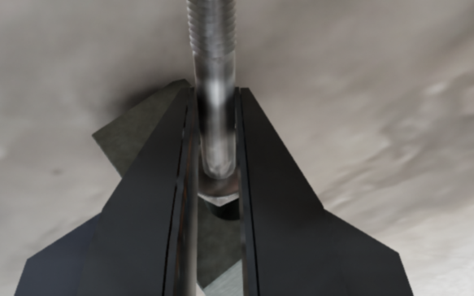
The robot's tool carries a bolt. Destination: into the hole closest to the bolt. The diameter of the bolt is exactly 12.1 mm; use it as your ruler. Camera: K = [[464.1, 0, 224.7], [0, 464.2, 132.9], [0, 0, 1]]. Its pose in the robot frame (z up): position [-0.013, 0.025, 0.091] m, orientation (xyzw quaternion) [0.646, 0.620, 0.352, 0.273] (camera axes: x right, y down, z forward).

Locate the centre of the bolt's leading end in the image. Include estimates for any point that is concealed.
(219, 185)
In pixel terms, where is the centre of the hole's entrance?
(234, 192)
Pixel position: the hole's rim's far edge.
(225, 167)
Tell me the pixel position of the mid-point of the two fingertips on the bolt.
(215, 94)
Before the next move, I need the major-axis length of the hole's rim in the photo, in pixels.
62
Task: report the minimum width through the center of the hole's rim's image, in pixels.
54
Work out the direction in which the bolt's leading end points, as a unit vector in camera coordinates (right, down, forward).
[0.01, 0.67, 0.75]
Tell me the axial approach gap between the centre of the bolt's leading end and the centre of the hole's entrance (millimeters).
18
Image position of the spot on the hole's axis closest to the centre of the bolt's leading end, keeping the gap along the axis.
(218, 144)
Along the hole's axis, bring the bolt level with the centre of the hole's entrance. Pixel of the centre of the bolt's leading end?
(236, 229)
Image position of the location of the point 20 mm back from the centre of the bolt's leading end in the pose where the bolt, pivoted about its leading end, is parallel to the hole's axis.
(193, 115)
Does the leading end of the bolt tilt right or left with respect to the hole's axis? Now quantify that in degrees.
11° left
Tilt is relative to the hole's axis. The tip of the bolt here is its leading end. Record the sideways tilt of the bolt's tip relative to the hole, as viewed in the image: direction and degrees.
Left, 11°
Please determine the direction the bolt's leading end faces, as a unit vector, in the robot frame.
[1.00, 0.01, 0.08]
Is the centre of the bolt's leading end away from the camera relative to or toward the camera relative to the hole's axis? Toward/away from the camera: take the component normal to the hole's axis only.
toward
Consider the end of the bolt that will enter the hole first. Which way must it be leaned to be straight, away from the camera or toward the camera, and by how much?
Away from the camera, 3°
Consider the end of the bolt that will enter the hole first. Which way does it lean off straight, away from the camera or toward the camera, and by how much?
Toward the camera, 3°
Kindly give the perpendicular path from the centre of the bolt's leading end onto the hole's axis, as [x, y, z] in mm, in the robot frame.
[-0.1, 0.6, -8.7]
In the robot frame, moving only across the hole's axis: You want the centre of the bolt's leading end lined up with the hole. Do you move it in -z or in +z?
-z
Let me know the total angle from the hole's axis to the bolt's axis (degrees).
11
